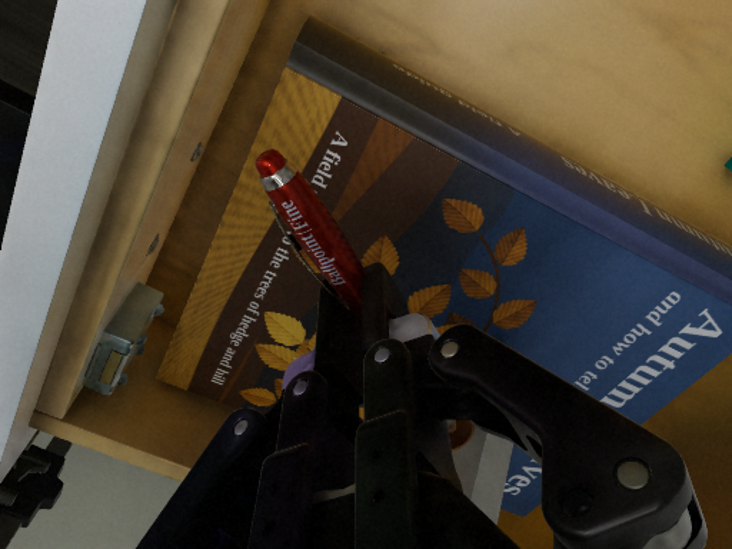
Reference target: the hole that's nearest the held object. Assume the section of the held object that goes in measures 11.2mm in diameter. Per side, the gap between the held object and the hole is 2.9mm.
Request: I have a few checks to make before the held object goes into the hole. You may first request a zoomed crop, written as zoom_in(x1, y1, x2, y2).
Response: zoom_in(400, 350, 550, 500)
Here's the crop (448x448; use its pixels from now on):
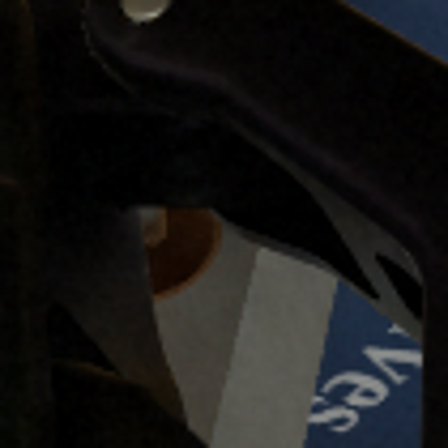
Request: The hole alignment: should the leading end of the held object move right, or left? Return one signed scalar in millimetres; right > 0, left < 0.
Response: -0.3
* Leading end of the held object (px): [154, 233]
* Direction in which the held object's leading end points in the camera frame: [0.46, 0.70, 0.54]
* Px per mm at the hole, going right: 7.3
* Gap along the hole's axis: 3.5 mm
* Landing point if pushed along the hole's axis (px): [164, 249]
